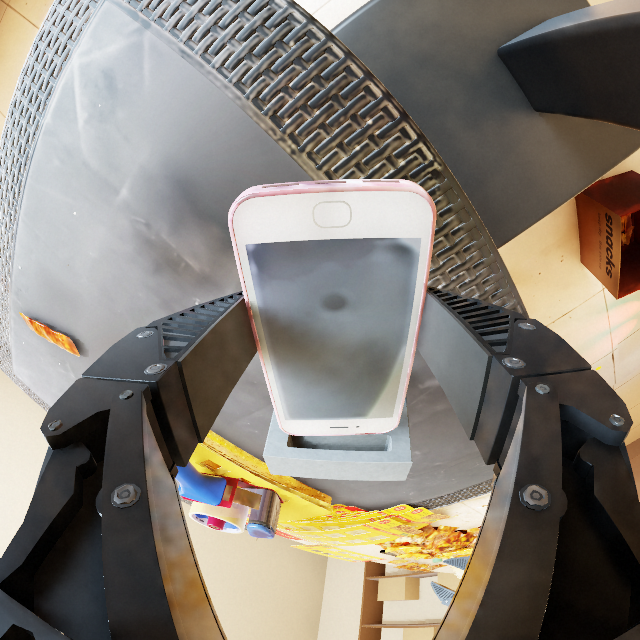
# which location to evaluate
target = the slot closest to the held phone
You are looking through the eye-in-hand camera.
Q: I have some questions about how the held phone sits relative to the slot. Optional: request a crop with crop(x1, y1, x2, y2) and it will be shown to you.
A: crop(160, 100, 550, 490)
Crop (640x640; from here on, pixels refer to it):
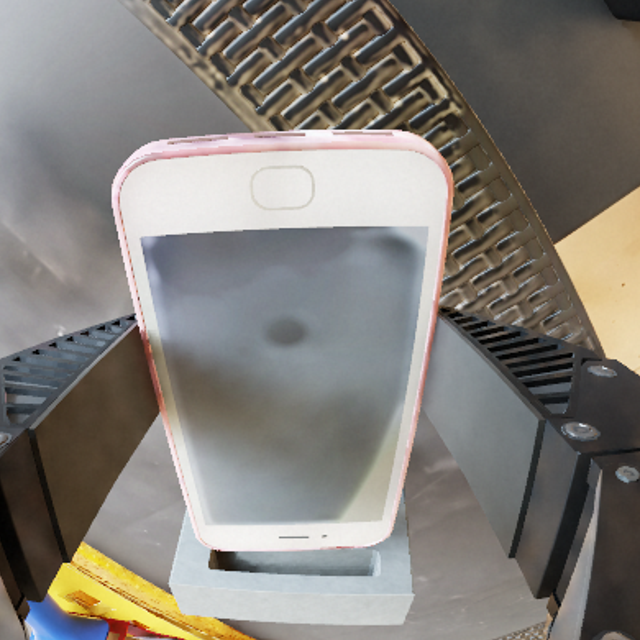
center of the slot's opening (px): (294, 561)
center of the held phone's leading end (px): (294, 539)
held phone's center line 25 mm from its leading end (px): (293, 500)
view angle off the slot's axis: 30°
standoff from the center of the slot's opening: 27.4 mm
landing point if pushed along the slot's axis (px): (294, 575)

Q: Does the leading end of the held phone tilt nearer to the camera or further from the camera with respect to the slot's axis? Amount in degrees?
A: 1° further

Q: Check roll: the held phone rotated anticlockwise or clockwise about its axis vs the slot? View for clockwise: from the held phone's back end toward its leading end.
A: anticlockwise

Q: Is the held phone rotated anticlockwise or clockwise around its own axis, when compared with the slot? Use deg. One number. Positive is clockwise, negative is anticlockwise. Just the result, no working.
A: -4

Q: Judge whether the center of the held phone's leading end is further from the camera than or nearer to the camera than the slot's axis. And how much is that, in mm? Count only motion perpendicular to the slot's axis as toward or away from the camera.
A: 6.9 mm nearer
